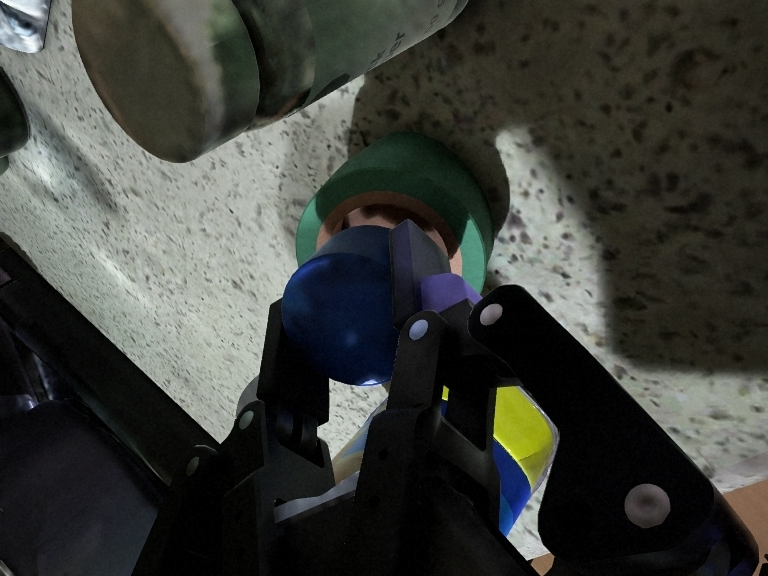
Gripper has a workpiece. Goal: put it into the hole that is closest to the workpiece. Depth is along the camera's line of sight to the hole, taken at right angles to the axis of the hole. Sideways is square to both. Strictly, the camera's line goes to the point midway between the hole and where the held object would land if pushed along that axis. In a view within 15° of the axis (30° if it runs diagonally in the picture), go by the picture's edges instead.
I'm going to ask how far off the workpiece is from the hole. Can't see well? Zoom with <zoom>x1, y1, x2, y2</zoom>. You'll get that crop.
<zoom>280, 120, 550, 390</zoom>
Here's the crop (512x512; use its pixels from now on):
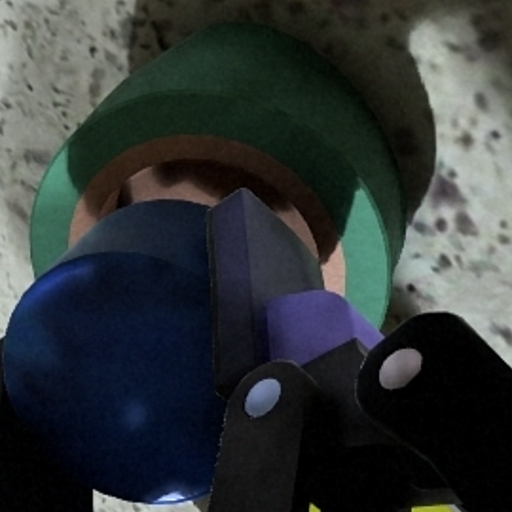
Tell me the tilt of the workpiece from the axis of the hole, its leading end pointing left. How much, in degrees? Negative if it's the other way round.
-4
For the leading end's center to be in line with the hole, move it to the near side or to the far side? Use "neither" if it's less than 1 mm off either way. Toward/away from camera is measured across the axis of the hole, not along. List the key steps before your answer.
Leading end at (181, 315), hole at (203, 269)
Gap along the axis ≈ 18.3 mm
Pushed straight in, it lands at (205, 266)
Its miss has a component of 3.2 px to the near side
Scale that way ≈ 4.77 px/mm
Offset = 3.2 / 4.77 = 0.7 mm
Answer: neither
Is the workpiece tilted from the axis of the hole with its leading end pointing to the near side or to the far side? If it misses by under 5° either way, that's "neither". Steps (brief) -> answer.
If it were straight, the workpiece would be seen about 32° from end-on
It's seen about 29° from end-on
Its back end leans 32 - 29 = 3° to the near side, so its leading end points to the far side
Answer: neither
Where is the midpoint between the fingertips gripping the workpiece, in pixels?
(147, 301)
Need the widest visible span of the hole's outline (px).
235 px
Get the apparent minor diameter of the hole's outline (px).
203 px
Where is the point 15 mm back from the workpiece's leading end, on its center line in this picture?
(154, 353)
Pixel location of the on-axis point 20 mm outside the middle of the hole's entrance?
(178, 323)
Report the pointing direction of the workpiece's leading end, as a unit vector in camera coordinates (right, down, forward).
[0.27, -0.40, 0.88]
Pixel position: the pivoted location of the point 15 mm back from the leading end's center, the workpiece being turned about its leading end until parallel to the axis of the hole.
(159, 361)
